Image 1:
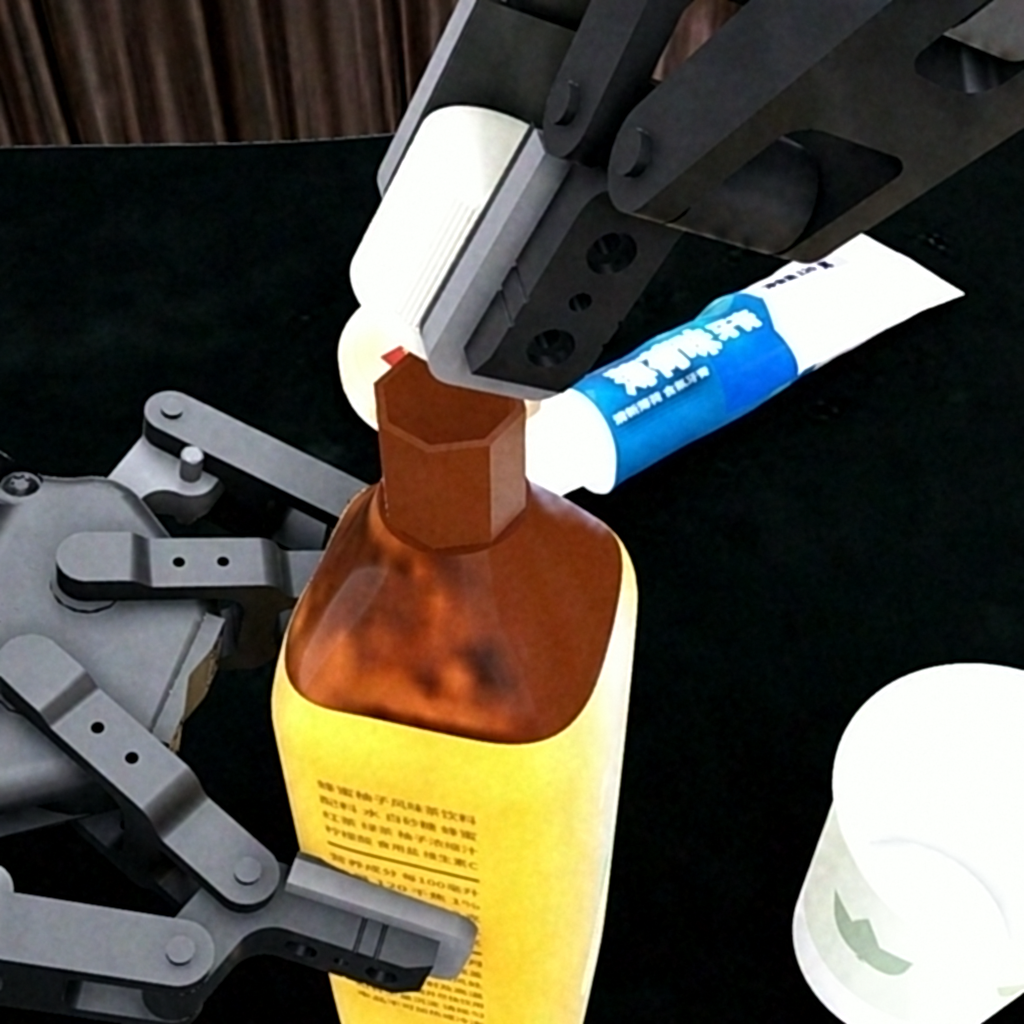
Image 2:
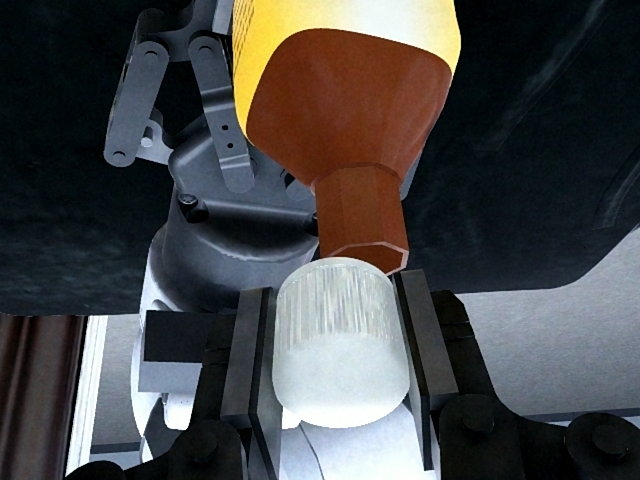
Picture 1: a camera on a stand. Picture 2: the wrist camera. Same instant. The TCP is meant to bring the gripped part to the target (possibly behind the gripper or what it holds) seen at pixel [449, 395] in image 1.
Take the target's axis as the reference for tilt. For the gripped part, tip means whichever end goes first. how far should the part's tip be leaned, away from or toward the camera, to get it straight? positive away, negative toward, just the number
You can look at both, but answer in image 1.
+4°
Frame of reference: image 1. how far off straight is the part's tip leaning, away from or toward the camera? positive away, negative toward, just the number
-4°
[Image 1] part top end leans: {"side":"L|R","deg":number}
{"side":"R","deg":27}
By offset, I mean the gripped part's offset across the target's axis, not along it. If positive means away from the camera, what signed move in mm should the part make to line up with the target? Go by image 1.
-7.8 mm
